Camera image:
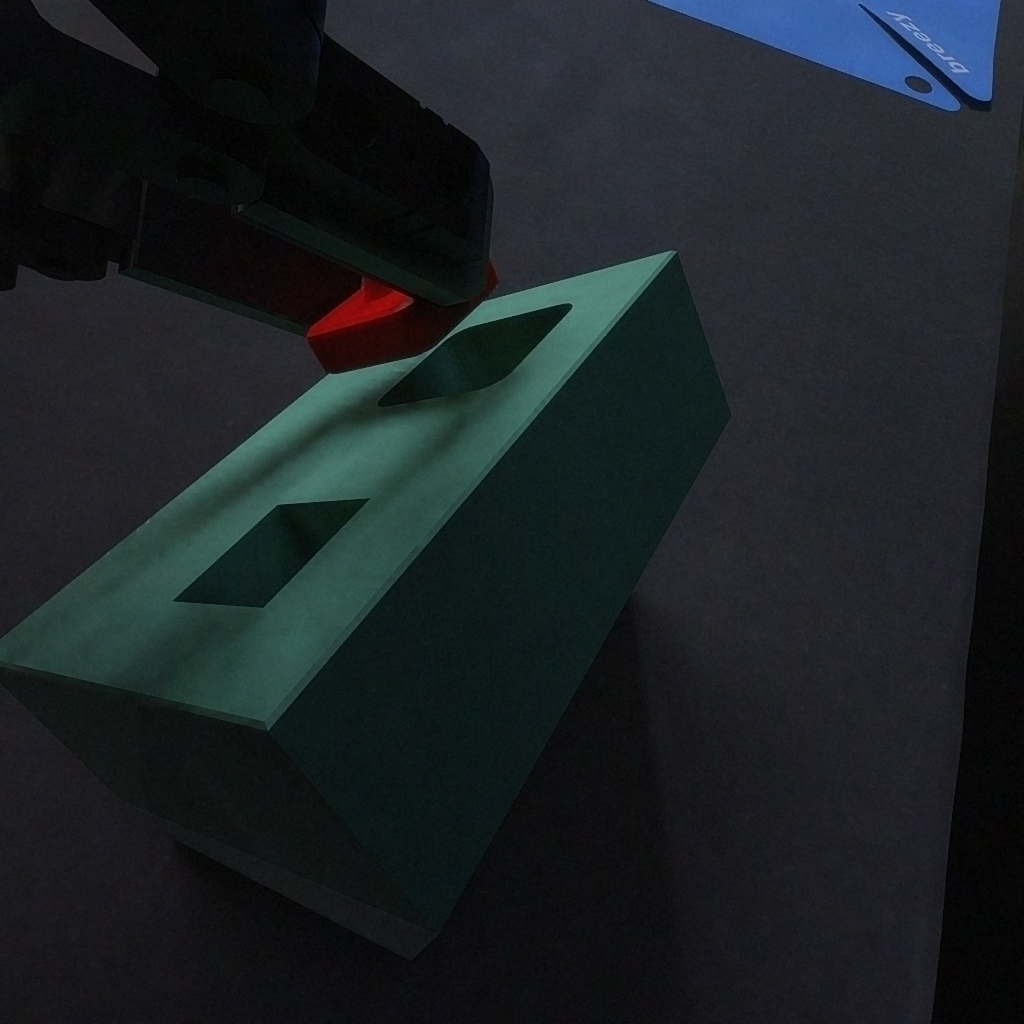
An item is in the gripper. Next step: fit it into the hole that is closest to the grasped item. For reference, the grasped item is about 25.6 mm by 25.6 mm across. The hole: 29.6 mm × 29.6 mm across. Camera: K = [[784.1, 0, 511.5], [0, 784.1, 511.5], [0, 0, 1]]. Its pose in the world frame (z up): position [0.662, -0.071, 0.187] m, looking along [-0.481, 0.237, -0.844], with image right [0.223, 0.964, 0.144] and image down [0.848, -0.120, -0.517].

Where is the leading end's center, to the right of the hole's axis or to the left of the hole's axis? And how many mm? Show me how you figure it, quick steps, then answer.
Leading end at (414, 330), hole at (474, 354)
Gap along the axis ≈ 8.7 mm
Pushed straight in, it lands at (438, 375)
Its miss has a component of 41.8 px to the left
Scale that way ≈ 5.78 px/mm
Offset = 41.8 / 5.78 = 7.2 mm
So: 7.2 mm left

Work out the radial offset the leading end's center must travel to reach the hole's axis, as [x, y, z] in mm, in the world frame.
[-2.3, 6.7, 2.0]

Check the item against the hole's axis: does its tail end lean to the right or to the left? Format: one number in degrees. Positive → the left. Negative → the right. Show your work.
Leading end at (414, 330)
10 mm back along its center line: (385, 275)
If it were straight, that would be at (385, 274)
The difference has a component of 0.4 px to the left
At about 6.19 px/mm, that's 0.4 / 6.19 = 0.1 mm
Its tail end leans asin(0.1 / 10) = 1° that way, so its leading end points to the right
So: +1

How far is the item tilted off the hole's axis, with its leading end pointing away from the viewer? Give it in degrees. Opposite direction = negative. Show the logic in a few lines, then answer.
If it were straight, the item would be seen about 77° from end-on
It's seen about 76° from end-on
Its tail end leans 77 - 76 = 1° toward the viewer, so its leading end points away from the viewer
So: +1

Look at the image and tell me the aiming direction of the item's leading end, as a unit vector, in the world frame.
[0.52, 0.42, -0.74]

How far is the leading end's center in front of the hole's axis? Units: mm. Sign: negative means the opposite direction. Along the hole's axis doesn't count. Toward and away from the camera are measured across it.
+1.3

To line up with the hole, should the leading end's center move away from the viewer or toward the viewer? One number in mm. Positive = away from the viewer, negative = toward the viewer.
+1.3

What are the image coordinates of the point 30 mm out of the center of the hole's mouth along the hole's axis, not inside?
(391, 185)

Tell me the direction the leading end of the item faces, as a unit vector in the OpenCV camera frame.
[0.41, 0.78, 0.47]
